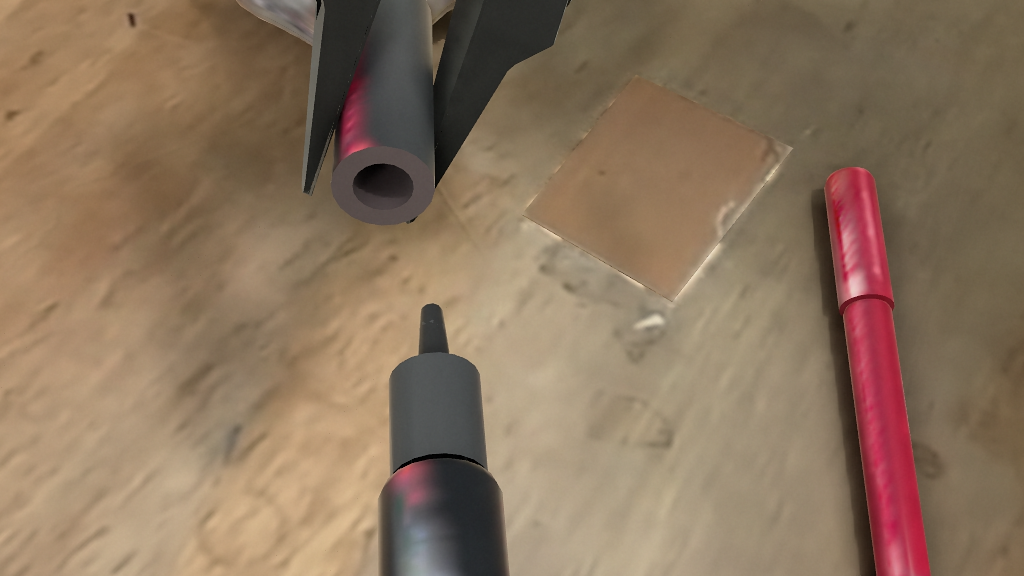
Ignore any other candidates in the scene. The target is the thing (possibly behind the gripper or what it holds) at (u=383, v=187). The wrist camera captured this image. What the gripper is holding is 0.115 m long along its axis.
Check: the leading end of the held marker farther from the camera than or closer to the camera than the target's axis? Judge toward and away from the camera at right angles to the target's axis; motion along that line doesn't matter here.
Farther
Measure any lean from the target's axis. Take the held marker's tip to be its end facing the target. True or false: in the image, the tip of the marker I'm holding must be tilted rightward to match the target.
True
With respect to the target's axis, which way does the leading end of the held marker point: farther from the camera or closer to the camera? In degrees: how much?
Closer, 1°
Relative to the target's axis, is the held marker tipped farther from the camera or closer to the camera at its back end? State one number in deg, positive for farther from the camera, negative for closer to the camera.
+1
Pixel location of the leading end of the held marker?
(431, 309)
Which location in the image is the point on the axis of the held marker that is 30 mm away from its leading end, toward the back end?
(440, 500)
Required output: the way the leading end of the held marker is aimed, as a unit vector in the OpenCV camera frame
[-0.08, -0.73, 0.68]
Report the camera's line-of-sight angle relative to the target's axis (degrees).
40°
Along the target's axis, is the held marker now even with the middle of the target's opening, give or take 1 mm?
No
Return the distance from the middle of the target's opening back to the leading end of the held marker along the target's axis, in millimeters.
23.4 mm
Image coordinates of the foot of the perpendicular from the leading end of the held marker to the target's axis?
(379, 301)
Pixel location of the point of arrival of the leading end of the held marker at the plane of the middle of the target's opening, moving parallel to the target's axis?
(429, 195)
